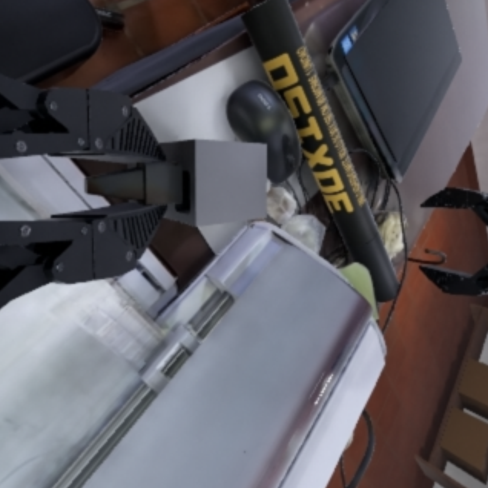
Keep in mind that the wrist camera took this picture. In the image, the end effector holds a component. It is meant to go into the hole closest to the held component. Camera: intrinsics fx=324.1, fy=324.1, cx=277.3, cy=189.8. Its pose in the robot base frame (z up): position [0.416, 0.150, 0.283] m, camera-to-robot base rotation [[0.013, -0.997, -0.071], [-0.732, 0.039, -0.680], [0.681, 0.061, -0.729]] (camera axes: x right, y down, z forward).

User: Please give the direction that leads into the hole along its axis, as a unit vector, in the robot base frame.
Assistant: [0.01, -1.00, 0.00]
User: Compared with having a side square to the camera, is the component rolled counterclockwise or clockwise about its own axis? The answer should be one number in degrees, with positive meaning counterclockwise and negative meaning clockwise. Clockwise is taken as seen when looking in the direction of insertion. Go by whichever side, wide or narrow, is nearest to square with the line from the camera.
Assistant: -5
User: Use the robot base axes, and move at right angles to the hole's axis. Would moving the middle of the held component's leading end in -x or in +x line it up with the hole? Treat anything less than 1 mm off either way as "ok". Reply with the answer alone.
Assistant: -x
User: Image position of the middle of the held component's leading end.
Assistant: [176, 182]
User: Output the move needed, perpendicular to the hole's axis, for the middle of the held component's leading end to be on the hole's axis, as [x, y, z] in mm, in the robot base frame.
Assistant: [-5.7, 0.0, 4.0]
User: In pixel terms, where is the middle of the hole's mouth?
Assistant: [182, 191]
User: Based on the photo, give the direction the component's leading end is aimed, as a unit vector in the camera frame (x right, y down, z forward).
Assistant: [0.78, -0.05, 0.63]
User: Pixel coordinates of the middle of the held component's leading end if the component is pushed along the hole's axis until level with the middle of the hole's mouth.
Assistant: [178, 182]
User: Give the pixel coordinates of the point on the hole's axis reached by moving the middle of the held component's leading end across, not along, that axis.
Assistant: [179, 192]
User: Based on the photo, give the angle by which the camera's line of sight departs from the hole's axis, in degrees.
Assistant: 64
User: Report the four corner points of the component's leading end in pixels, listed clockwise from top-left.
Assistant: [170, 162], [182, 162], [182, 203], [171, 200]
